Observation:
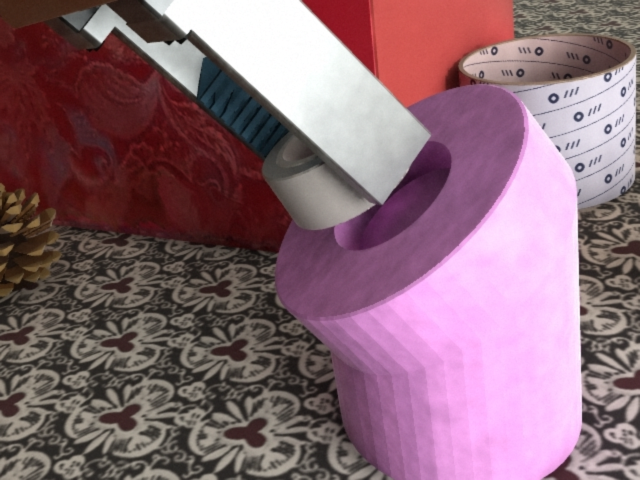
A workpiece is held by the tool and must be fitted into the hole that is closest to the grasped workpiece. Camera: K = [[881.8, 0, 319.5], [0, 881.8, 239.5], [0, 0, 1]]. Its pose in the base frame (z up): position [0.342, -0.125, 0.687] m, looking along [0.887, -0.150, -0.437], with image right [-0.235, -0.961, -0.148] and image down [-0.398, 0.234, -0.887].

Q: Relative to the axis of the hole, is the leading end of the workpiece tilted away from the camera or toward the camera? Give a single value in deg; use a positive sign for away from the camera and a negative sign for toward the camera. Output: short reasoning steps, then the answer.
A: If it were straight, the workpiece would be seen about 64° from end-on
It's seen about 67° from end-on
Its back end leans 67 - 64 = 3° away from the camera, so its leading end points toward the camera
Final answer: -3

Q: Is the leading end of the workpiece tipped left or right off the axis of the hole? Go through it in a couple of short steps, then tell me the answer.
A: Leading end at [353, 185]
10 mm back along its center line: [335, 158]
If it were straight, that would be at [331, 162]
The difference has a component of 5.4 px right
At about 3.54 px/mm, that's 5.4 / 3.54 = 1.5 mm
Its back end leans asin(1.5 / 10) = 9° that way, so its leading end points left
Final answer: left

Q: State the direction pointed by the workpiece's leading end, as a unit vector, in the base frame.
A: [-0.05, -0.39, -0.92]

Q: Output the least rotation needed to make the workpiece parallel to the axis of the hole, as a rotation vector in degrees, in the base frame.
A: [-9, -2, 1]

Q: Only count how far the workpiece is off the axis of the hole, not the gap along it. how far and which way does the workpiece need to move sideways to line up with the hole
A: 6.2 mm right

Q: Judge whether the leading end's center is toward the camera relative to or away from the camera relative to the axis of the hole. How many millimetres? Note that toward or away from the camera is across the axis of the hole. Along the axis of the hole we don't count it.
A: away, 11.5 mm

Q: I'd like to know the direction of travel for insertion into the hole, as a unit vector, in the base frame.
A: [0.00, -0.52, -0.85]

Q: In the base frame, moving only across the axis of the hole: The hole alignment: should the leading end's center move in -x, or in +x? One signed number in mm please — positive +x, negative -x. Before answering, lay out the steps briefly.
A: Move right ≈ 6.2 mm, along [0.02, -0.85, 0.52]
Move away from the camera ≈ -11.5 mm, along [1.00, 0.02, -0.01]
x: 6.2 × 0.02 + -11.5 × 1.0 = -11.4 mm
Final answer: -11.4
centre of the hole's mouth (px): [390, 194]
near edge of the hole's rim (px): [415, 220]
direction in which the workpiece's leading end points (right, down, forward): [0.52, 0.75, 0.42]
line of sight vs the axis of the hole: 62°
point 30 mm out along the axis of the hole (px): [323, 119]
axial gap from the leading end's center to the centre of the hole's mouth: 4.2 mm
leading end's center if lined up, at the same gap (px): [381, 184]
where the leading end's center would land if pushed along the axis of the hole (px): [362, 195]
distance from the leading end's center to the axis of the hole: 13.1 mm
